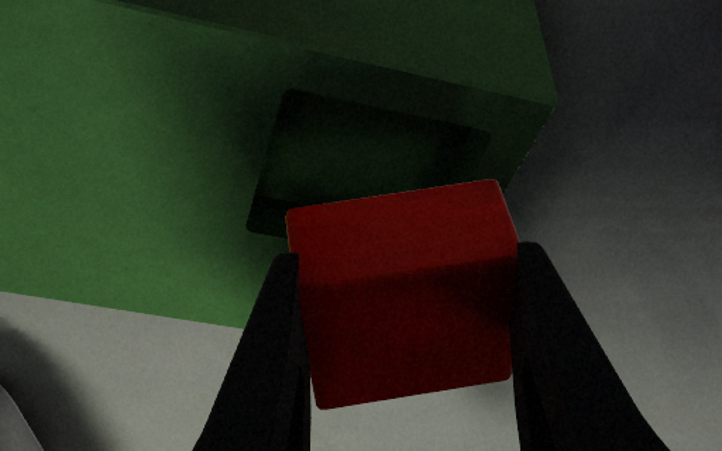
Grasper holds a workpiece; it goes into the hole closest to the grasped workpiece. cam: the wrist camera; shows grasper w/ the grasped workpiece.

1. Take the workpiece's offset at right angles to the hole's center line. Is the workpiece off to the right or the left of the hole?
It's off to the right.
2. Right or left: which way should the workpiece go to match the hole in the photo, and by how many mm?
Left, 5.1 mm
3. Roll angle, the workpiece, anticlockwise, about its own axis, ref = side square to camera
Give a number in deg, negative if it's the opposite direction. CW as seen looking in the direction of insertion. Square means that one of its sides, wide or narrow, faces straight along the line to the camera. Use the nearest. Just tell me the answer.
-6.5
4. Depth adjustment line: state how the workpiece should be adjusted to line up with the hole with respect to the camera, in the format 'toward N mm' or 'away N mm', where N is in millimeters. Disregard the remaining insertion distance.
toward 1.5 mm
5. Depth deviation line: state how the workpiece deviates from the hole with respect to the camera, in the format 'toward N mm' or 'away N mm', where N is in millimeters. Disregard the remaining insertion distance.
away 1.5 mm
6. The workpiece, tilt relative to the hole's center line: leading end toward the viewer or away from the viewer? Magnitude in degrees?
away, 1.2°
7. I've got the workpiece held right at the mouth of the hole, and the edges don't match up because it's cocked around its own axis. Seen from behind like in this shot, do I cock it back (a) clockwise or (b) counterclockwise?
a
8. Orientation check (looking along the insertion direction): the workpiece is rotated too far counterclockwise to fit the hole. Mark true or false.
True
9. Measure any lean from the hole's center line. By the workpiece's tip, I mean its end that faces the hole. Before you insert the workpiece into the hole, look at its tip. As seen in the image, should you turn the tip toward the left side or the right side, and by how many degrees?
The right side, 8.1 degrees
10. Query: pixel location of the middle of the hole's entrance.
[362, 184]
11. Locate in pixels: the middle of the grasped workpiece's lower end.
[395, 261]
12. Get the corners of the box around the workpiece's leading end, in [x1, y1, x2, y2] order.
[283, 175, 498, 334]
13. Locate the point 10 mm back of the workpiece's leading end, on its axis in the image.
[406, 311]
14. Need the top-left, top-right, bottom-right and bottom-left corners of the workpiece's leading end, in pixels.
[283, 207], [498, 175], [488, 306], [307, 334]
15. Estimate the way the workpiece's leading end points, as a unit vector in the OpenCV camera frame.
[-0.15, -0.72, 0.68]
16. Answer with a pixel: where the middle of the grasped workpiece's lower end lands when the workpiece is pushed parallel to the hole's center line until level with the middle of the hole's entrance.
[392, 190]
